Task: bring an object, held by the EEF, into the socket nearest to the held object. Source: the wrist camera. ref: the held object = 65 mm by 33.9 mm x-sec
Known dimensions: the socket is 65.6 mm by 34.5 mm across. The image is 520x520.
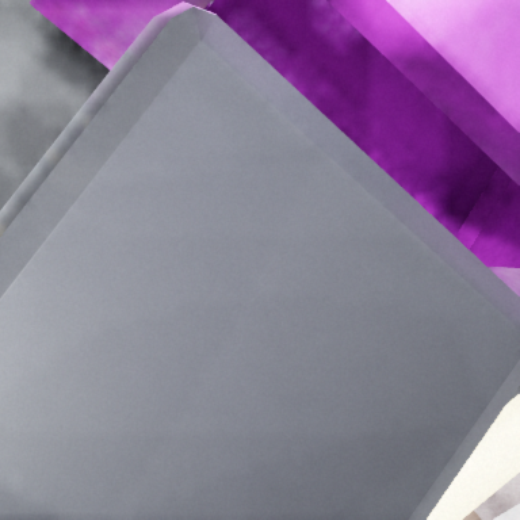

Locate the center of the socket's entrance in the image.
[377, 144]
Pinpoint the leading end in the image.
[335, 173]
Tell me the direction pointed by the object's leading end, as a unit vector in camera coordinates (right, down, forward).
[0.60, -0.80, 0.07]
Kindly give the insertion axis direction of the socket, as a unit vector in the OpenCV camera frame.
[0.56, -0.82, 0.14]
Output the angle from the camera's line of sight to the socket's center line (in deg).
64
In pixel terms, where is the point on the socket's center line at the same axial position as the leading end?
[340, 200]
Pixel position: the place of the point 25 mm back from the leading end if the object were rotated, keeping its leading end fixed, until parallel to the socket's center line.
[237, 322]
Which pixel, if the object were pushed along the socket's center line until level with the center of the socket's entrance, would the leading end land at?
[375, 114]
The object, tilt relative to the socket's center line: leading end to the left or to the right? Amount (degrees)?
3° right
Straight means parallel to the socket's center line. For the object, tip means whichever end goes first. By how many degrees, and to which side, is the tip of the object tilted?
3° to the right
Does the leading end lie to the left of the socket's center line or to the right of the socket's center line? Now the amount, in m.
0.0027 m left
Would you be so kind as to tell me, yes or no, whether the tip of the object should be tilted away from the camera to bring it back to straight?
Yes
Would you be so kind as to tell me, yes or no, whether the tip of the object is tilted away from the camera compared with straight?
No
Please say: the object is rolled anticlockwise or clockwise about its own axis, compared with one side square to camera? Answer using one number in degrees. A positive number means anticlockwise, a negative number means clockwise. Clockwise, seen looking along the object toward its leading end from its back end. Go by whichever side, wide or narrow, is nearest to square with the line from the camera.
-22
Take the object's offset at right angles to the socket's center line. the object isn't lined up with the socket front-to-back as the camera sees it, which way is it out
forward, toward the camera
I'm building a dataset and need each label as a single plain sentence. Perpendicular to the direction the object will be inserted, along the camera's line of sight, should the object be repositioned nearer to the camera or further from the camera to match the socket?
It should be repositioned further from the camera.
